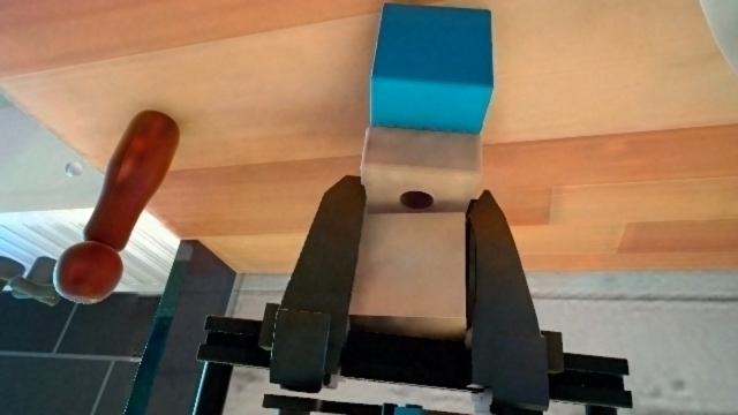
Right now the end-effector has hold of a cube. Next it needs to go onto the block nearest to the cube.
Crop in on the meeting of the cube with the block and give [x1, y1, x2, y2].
[280, 80, 600, 400]
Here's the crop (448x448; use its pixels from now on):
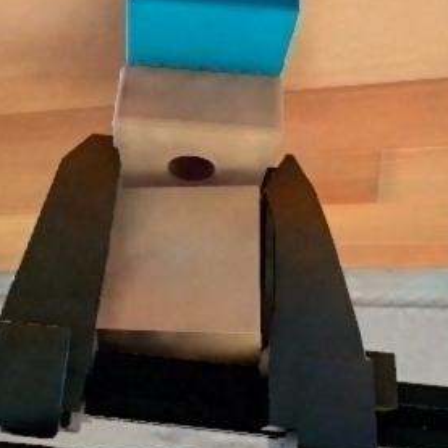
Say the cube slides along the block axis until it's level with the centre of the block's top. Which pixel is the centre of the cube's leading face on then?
(188, 203)
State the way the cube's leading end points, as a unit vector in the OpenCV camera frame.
[0.12, -0.80, 0.58]
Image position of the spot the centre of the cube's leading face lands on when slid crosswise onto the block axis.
(189, 198)
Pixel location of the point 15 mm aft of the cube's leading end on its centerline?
(181, 294)
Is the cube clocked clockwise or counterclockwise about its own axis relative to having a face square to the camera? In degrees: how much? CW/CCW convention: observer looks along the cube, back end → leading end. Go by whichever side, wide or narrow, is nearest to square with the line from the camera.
Counterclockwise, 9°
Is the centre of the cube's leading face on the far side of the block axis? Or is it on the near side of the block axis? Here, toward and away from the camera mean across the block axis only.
Far side
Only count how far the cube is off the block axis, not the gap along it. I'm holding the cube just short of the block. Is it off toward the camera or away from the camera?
It's off away from the camera.
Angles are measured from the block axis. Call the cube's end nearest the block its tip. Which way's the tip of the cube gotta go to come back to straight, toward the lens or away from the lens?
Toward
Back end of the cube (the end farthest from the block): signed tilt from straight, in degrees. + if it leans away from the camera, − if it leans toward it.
-4°
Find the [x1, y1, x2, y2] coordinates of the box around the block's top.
[111, 119, 286, 216]
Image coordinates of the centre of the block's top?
(191, 172)
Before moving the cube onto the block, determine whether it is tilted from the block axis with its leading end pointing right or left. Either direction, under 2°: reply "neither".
neither
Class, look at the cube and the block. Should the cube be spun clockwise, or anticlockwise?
clockwise
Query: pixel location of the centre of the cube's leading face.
(186, 227)
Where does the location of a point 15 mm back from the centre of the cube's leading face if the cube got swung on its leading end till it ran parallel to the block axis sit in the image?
(181, 296)
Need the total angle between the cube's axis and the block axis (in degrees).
4°
